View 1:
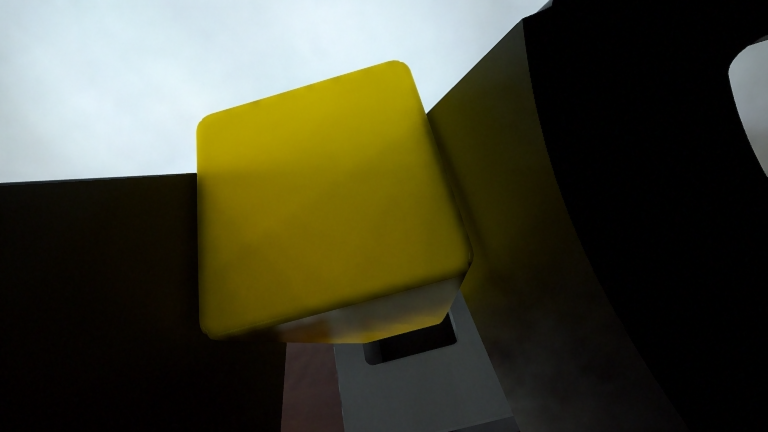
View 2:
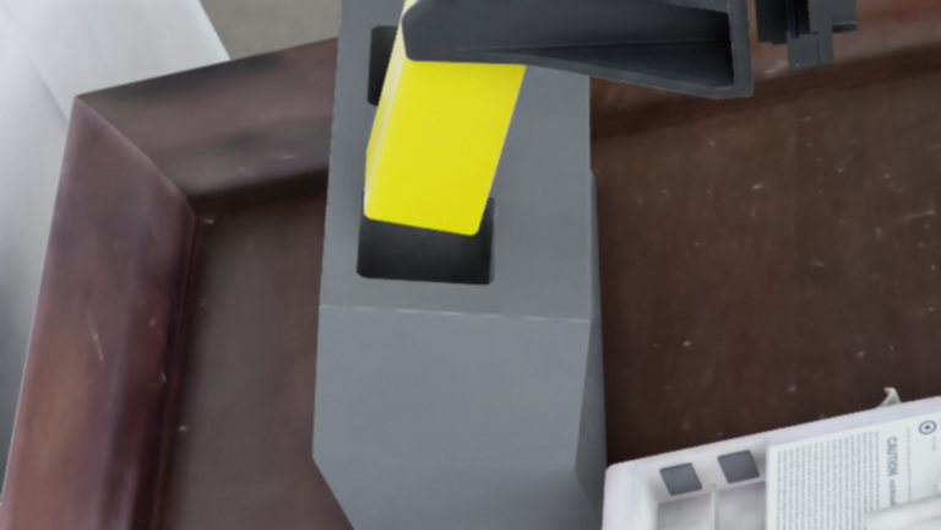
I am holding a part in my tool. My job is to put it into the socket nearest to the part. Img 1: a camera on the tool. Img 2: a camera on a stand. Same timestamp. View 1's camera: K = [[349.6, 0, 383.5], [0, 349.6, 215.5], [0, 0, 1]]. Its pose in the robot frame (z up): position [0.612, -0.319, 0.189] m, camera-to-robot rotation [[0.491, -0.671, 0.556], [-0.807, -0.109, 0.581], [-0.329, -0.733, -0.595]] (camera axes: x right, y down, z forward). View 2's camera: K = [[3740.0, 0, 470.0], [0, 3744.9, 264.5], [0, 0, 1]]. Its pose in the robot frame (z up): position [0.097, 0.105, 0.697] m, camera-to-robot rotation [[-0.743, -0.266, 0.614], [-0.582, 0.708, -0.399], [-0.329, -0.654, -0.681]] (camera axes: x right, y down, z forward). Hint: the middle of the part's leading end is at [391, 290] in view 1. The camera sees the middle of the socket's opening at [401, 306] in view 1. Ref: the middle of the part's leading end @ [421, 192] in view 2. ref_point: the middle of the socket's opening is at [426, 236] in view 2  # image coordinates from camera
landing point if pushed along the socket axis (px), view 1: [398, 301]
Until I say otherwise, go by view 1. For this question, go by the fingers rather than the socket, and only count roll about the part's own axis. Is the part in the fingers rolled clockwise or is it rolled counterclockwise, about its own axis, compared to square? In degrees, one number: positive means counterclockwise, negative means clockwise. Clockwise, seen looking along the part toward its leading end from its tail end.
1
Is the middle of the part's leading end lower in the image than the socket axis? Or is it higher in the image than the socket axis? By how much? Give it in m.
higher, 0.0019 m
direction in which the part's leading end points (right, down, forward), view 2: [-0.20, 0.75, 0.63]
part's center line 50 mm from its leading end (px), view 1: [365, 248]
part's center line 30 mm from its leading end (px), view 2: [446, 94]
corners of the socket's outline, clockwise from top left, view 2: [361, 187], [496, 195], [494, 285], [355, 277]
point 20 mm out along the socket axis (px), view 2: [431, 173]
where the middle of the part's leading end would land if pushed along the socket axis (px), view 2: [418, 237]
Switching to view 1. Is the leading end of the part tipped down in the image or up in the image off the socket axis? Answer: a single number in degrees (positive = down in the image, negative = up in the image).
-8
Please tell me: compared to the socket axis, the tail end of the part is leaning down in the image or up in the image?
down
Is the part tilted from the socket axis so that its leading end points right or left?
left
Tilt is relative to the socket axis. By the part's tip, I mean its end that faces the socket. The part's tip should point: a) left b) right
b
